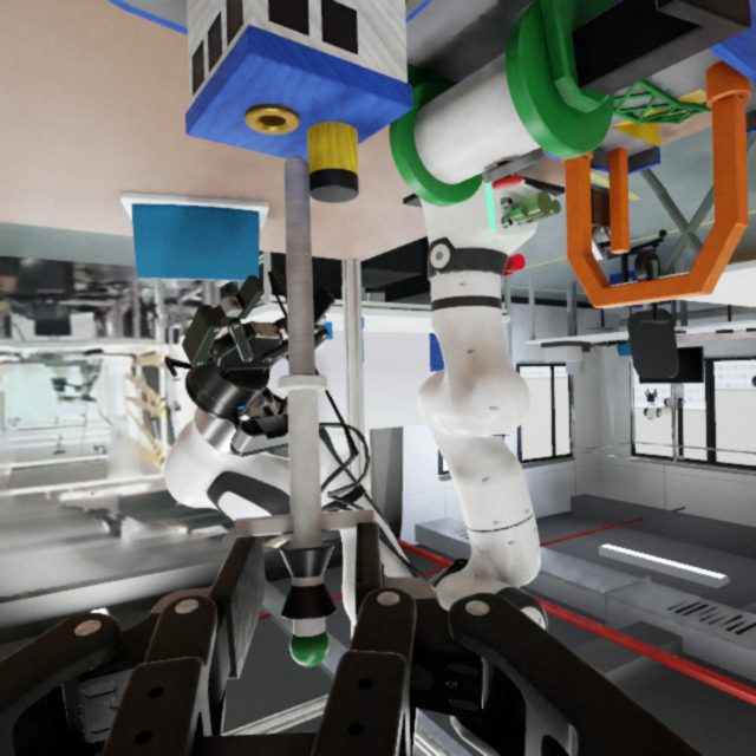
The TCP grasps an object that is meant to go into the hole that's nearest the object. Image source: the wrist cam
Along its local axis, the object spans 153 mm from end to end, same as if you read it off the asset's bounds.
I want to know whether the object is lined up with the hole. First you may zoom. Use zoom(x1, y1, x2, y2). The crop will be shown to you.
zoom(210, 80, 390, 260)
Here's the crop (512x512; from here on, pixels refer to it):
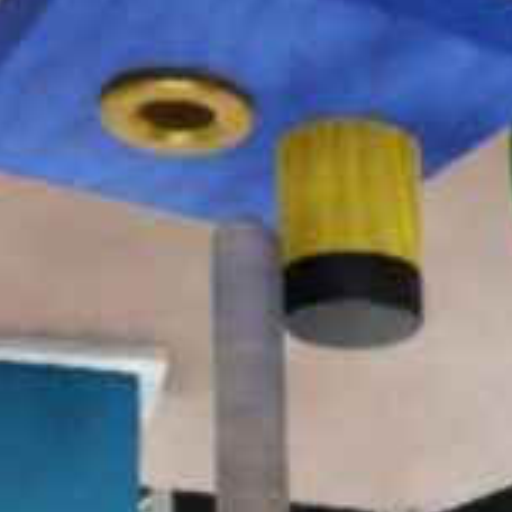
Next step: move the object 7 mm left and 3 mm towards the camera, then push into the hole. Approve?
Not yet. Swing the object's tail end 10 degrees away from the camera, pivoting on its leading end. Then make that move, and slide it straight in.
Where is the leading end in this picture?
(245, 225)
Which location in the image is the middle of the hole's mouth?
(177, 122)
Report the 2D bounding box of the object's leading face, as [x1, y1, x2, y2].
[212, 206, 278, 243]
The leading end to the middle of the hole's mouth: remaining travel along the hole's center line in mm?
10 mm
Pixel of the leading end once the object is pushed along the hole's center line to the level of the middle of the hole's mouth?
(243, 139)
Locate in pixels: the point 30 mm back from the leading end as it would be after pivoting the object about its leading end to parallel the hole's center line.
(251, 488)
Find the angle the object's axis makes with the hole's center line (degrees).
10 degrees
